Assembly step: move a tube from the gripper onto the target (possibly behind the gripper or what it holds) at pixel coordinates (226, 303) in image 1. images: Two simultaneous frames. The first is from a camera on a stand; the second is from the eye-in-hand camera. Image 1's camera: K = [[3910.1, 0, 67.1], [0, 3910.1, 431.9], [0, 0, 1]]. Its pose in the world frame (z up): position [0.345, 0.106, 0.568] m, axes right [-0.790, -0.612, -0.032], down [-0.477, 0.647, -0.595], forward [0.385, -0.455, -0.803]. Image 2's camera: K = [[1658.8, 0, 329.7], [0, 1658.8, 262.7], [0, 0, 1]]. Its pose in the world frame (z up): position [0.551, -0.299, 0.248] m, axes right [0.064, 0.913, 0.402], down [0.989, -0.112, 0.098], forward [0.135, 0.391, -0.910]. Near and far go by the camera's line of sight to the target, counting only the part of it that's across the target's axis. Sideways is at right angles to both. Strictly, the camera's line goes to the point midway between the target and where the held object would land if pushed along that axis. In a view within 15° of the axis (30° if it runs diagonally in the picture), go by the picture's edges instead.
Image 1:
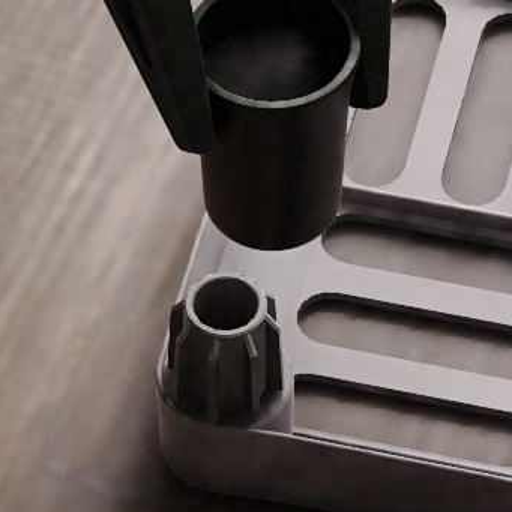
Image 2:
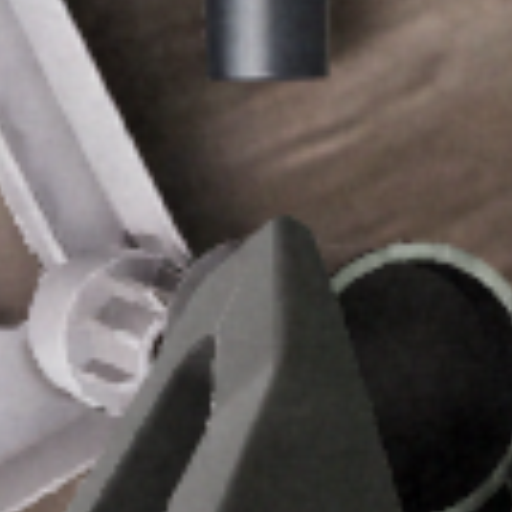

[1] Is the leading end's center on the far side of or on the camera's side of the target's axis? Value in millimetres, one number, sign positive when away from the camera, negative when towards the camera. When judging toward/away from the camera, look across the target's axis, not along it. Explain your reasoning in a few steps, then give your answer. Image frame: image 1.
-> Image 1: leading end at (272, 201), target at (226, 303)
Image 2: leading end at (252, 333), target at (191, 357)
Let g be the gap along the axis, d the offset away from image 1's camera, and s the offset to the right in image 1
s ≈ 7.7 mm
In image 1 it looks 16.7 mm out along the axis: 0.62 g + 0.78 d - 0.01 s = 16.7
In image 2 it looks -5.4 mm across the axis (down is positive): 0.92 d - 0.39 s = -5.4
Solving: g = 30.3 mm, d = -2.6 mm
Final answer: -2.6
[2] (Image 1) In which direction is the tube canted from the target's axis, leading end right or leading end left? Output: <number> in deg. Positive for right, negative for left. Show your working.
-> Leading end at (272, 201)
30 mm back along its center line: (272, 82)
If it were straight, that would be at (274, 79)
The difference has a component of 2.2 px left
At about 6.31 px/mm, that's 2.2 / 6.31 = 0.3 mm
Its tail end leans asin(0.3 / 30) = 1° that way, so its leading end points right
Final answer: 1
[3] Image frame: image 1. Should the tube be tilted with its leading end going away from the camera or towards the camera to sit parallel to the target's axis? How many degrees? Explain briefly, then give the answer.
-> If it were straight, the tube would be seen about 40° from end-on
It's seen about 39° from end-on
Its tail end leans 40 - 39 = 1° towards the camera, so its leading end points away from the camera
Final answer: 1 deg towards
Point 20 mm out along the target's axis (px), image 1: (226, 228)
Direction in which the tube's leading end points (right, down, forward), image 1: [0.04, 0.58, 0.81]
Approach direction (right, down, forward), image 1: [0.03, 0.60, 0.80]
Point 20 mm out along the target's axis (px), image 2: (245, 381)
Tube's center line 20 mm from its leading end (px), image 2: (325, 358)
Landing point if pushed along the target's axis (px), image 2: (169, 301)
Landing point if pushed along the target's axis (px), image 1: (270, 315)
